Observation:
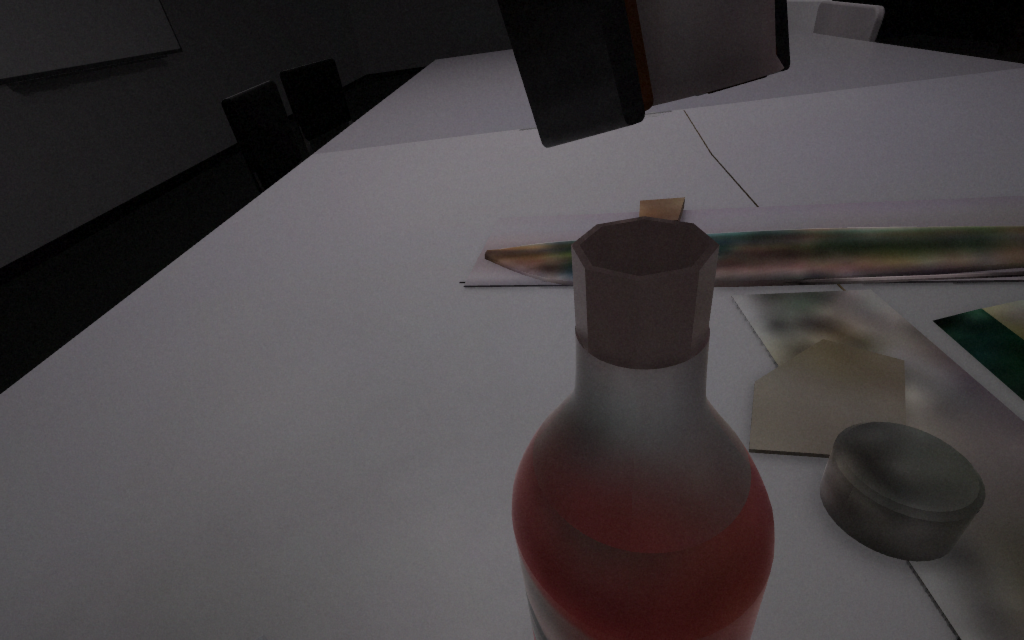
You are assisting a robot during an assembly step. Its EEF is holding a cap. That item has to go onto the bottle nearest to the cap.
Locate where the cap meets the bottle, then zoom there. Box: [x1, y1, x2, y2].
[410, 0, 820, 410]
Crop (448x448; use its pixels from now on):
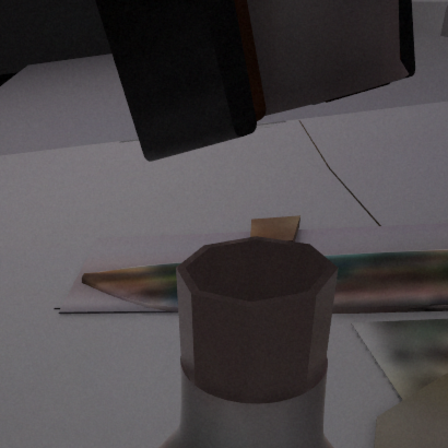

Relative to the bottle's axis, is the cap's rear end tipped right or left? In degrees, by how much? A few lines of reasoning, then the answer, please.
Lower end at (281, 104)
10 mm back along its center line: (272, 25)
If it were straight, that would be at (285, 22)
The difference has a component of 12.8 px left
At about 7.94 px/mm, that's 12.8 / 7.94 = 1.6 mm
Its rear end leans asin(1.6 / 10) = 9° that way, so its lower end points right
Answer: 9 deg left

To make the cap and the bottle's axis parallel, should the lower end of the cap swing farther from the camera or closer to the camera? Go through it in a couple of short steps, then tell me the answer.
Lower end at (281, 104)
10 mm back along its center line: (272, 25)
If it were straight, that would be at (285, 22)
The difference has a component of 0.9 px farther from the camera
At about 0.64 px/mm, that's 0.9 / 0.64 = 1.4 mm
Its rear end leans asin(1.4 / 10) = 8° that way, so its lower end points closer to the camera
Answer: Farther

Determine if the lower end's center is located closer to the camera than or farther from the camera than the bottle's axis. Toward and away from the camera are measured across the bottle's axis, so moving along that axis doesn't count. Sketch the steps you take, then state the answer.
Lower end at (281, 104), bottle at (254, 267)
Gap along the axis ≈ 22.2 mm
Pushed straight on, it lands at (273, 249)
Its miss has a component of 18.0 px farther from the camera
Scale that way ≈ 2.7 px/mm
Offset = 18.0 / 2.7 = 6.7 mm
Answer: Farther
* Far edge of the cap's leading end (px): (282, 99)
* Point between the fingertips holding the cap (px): (288, 108)
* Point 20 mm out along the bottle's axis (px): (258, 134)
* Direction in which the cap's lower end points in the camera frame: [0.24, 0.89, 0.39]
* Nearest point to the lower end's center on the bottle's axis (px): (259, 116)
